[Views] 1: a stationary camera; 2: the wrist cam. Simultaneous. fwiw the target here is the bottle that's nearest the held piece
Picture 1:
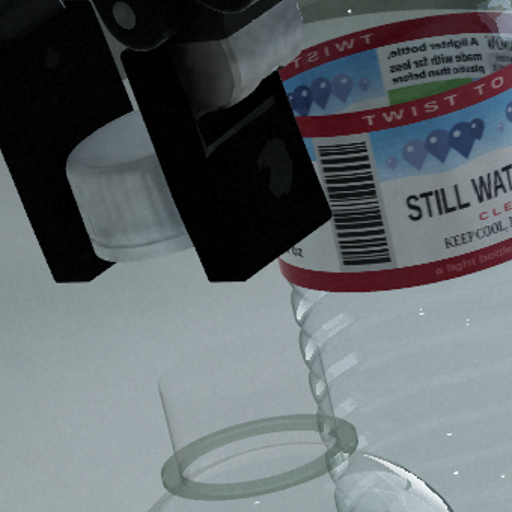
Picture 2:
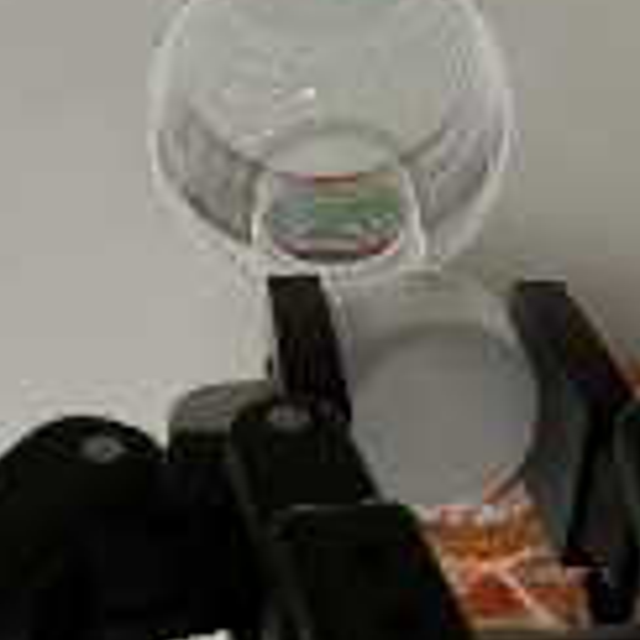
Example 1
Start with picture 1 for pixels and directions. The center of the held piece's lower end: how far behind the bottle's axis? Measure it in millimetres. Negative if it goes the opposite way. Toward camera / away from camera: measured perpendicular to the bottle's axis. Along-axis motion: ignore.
11.1
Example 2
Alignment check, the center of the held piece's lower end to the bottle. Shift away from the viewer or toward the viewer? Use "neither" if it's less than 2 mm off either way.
Toward
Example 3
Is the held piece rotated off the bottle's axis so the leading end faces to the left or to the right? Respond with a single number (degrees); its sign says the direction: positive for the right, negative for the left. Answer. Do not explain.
7
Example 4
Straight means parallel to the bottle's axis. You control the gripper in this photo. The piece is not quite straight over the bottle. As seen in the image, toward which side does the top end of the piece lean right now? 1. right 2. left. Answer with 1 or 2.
2
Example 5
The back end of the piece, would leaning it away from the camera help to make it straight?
Yes
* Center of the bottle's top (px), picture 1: [257, 451]
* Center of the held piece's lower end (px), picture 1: [183, 217]
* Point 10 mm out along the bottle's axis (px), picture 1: [243, 388]
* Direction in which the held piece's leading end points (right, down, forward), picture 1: [0.35, 0.87, 0.36]
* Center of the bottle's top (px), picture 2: [335, 209]
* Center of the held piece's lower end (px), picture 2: [414, 368]
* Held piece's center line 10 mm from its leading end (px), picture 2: [426, 405]
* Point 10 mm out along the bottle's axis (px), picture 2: [337, 240]
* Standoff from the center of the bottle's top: 34.3 mm
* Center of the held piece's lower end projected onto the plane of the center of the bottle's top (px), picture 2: [398, 245]
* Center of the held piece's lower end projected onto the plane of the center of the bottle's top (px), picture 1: [233, 431]
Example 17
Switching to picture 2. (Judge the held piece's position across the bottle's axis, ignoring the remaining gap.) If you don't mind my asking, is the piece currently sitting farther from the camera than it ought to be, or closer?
farther
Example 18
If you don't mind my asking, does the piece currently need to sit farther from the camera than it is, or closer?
closer
